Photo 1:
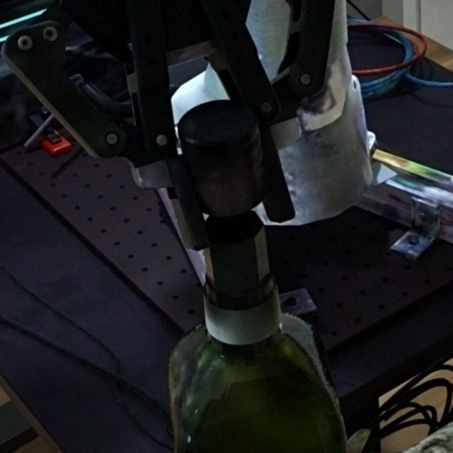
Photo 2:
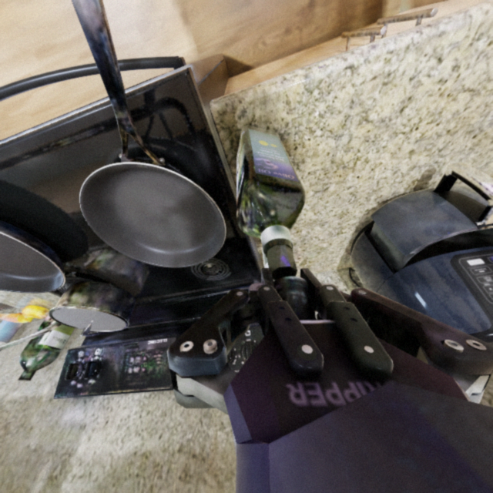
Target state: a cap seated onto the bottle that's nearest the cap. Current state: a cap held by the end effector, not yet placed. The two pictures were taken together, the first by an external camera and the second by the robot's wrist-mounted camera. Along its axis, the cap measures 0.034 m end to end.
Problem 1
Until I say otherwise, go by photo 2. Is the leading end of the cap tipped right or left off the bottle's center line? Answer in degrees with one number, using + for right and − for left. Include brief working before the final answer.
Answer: Leading end at (288,286)
20 mm back along its center line: (292,309)
If it were straight, that would be at (293,309)
The difference has a component of 0.8 px left
At about 1.32 px/mm, that's 0.8 / 1.32 = 0.6 mm
Its rear end leans asin(0.6 / 20) = 2° that way, so its leading end points right
Final answer: 2
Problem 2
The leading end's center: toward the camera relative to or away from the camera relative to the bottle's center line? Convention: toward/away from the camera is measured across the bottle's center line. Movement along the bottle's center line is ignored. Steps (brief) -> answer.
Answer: Photo 2: leading end at (288,286), bottle at (283,274)
Photo 1: leading end at (228,192), bottle at (231,226)
Let g be the gap along the axis, d the offset away from photo 2's camera, and s the offset to the right in photo 2
s ≈ 2.2 mm
In photo 2 it looks 10.3 mm out along the axis: 0.85 g + 0.53 d = 10.3
In photo 1 it looks 13.3 mm out along the axis: 0.8 g - 0.52 d + 0.3 s = 13.3
Solving: g = 13.9 mm, d = -2.9 mm
Final answer: toward
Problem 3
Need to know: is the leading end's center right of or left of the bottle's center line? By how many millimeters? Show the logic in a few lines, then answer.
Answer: Leading end at (288,286), bottle at (283,274)
Gap along the axis ≈ 14.0 mm
Pushed straight on, it lands at (285,272)
Its miss has a component of 2.5 px right
Scale that way ≈ 1.12 px/mm
Offset = 2.5 / 1.12 = 2.2 mm
Final answer: 2.2 mm right
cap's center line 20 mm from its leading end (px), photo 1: (221,151)
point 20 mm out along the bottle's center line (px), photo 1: (226,185)
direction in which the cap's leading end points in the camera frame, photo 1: [0.14, 0.78, 0.61]
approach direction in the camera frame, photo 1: [0.11, 0.79, 0.60]
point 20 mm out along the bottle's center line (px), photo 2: (287,294)
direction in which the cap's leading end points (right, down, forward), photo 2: [0.00, -0.74, 0.67]
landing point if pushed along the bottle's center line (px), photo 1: (232,220)
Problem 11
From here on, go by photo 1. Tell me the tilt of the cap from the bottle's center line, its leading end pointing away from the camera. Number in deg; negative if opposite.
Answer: 0
